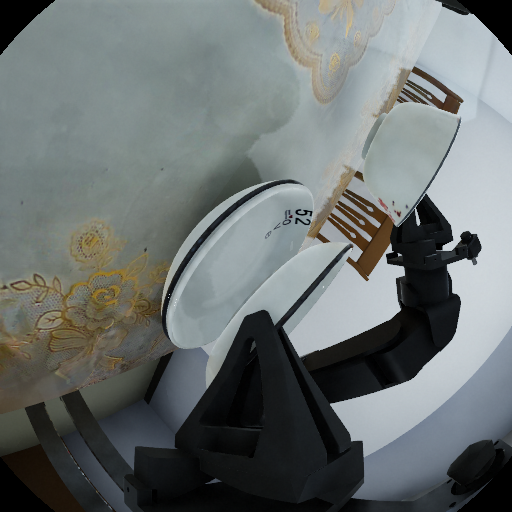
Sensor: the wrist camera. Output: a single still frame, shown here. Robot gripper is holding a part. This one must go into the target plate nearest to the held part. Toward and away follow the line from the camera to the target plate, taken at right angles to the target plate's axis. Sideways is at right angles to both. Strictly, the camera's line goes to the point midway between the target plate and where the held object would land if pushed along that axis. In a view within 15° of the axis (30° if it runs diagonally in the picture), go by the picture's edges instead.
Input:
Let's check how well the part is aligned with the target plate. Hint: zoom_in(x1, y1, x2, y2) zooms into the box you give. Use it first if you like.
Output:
zoom_in(90, 150, 390, 450)
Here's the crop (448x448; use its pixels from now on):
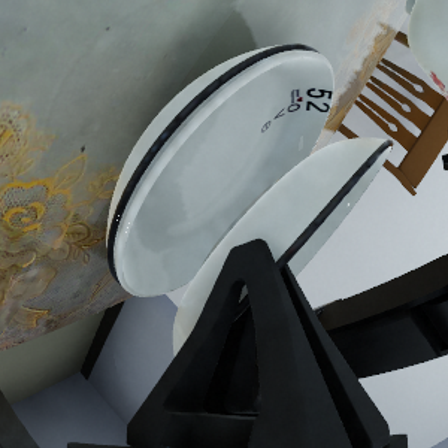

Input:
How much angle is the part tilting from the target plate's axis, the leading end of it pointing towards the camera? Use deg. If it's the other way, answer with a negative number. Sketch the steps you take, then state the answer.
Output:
If it were straight, the part would be seen about 77° from end-on
It's seen about 78° from end-on
Its back end leans 78 - 77 = 1° farther from the camera, so its leading end points closer to the camera
Final answer: 1

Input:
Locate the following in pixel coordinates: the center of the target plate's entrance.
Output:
(245, 189)

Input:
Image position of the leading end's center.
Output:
(253, 230)

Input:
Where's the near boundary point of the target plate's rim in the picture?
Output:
(193, 131)

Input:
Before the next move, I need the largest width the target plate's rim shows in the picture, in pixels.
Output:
295 px

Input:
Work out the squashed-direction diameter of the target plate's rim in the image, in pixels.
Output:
108 px

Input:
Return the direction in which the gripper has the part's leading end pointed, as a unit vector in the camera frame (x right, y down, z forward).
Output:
[-0.72, -0.59, 0.36]

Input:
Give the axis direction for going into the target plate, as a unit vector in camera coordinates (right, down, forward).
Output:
[-0.73, -0.58, 0.37]

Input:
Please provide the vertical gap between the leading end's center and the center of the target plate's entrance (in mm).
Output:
18.5 mm

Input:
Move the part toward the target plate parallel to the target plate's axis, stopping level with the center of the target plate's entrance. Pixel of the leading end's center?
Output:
(231, 211)

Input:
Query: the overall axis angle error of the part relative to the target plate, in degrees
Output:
1°
